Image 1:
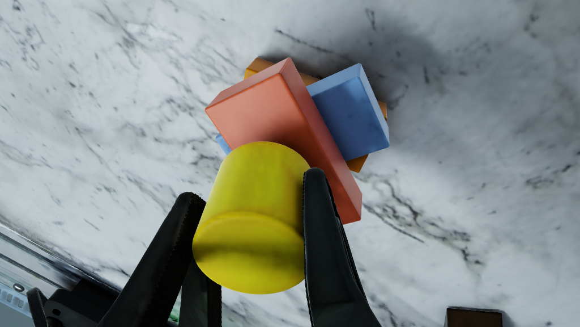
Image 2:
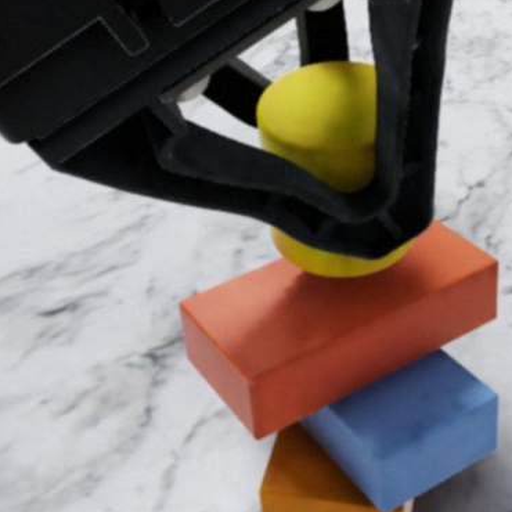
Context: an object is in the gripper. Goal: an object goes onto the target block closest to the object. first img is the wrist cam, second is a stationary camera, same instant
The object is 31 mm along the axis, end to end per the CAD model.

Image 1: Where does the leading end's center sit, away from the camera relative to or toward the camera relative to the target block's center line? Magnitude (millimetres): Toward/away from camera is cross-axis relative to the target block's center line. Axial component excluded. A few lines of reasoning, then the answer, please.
Image 1: leading end at [266, 180], target block at [286, 168]
Image 2: leading end at [343, 227], target block at [339, 280]
Let g be the gap along the axis, d the offset away from image 1's camera, and s the offset to the right in image 1
s ≈ -4.7 mm
In image 1 it looks 5.7 mm out along the axis: 0.61 g + 0.8 d + 0.03 s = 5.7
In image 2 it looks 1.4 mm across the axis (right is positive): -0.97 d - 0.25 s = 1.4
Solving: g = 9.9 mm, d = -0.2 mm
Final answer: 0.2 mm toward
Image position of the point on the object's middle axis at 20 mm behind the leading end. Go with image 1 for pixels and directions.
[258, 226]
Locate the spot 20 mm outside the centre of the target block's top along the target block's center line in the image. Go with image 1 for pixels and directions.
[272, 207]
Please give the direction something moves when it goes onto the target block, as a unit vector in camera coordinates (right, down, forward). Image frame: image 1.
[0.20, -0.56, 0.81]
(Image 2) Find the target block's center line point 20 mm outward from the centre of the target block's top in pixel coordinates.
[334, 197]
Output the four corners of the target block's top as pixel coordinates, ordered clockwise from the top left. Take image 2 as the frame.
[175, 301], [410, 201], [501, 260], [249, 382]
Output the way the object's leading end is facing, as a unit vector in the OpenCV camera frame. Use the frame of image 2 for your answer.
[0.09, 0.80, 0.59]
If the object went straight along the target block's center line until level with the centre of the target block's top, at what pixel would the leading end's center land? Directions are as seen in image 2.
[345, 267]
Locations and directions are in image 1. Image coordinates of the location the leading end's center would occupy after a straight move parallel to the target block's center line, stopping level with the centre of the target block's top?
[273, 163]
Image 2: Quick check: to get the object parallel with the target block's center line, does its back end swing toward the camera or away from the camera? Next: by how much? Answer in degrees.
8° away
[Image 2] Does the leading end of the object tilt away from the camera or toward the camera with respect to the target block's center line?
away
